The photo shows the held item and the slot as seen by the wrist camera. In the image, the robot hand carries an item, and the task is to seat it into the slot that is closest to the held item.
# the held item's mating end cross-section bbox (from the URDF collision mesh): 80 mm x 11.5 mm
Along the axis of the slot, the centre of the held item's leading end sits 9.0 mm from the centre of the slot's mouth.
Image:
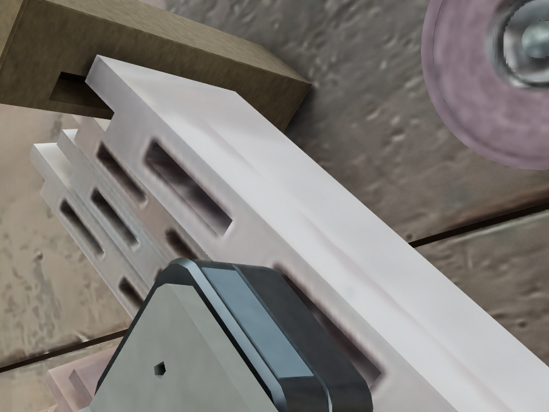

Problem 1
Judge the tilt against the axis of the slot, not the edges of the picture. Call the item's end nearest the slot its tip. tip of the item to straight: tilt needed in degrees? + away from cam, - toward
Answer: -3.3°
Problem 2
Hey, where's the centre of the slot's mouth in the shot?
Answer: (132, 100)
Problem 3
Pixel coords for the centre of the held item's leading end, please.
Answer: (168, 87)
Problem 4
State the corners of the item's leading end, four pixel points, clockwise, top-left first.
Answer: (96, 54), (235, 91), (223, 112), (84, 81)
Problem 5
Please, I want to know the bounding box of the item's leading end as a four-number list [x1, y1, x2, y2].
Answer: [84, 54, 235, 112]
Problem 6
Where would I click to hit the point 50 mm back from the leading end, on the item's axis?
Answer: (240, 154)
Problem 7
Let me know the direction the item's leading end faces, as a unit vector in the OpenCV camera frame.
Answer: [-0.64, -0.63, 0.44]
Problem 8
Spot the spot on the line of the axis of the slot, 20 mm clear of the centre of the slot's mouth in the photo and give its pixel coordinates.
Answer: (160, 126)
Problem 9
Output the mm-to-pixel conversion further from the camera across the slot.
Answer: 1.6
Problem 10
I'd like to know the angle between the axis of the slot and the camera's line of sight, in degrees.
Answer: 49.5°
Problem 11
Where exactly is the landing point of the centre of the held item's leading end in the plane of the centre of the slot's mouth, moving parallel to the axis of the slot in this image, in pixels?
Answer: (155, 75)
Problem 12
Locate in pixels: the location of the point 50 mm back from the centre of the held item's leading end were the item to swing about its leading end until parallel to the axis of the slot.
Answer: (244, 155)
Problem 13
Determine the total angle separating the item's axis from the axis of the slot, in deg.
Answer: 3.5°
